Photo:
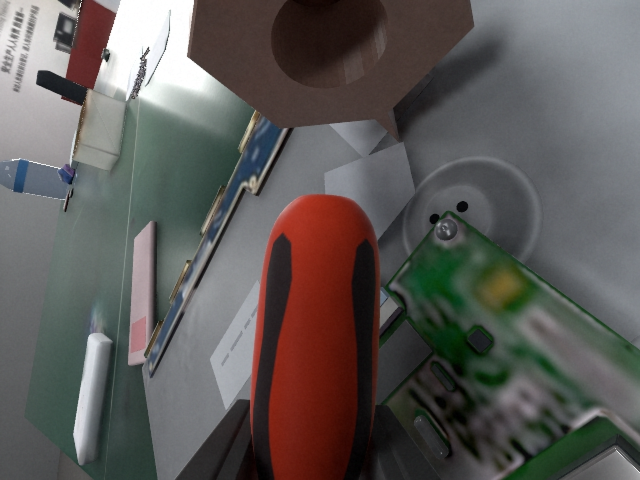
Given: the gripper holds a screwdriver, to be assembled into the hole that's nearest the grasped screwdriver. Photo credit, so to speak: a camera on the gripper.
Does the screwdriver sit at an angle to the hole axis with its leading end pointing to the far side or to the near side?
Near side

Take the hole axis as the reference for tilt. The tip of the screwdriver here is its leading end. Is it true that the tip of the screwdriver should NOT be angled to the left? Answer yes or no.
no

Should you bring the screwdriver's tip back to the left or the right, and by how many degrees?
The left, 10°

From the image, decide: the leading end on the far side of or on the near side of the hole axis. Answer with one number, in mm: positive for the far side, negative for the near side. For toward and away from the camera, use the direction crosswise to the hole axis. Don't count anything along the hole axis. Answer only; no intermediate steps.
7.8

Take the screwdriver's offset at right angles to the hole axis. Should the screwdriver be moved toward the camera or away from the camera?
toward the camera
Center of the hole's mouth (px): (329, 43)
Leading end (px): (326, 196)
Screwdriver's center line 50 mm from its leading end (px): (311, 430)
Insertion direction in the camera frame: [-0.09, -0.95, 0.29]
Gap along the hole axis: 34.5 mm
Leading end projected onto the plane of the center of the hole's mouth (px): (313, 73)
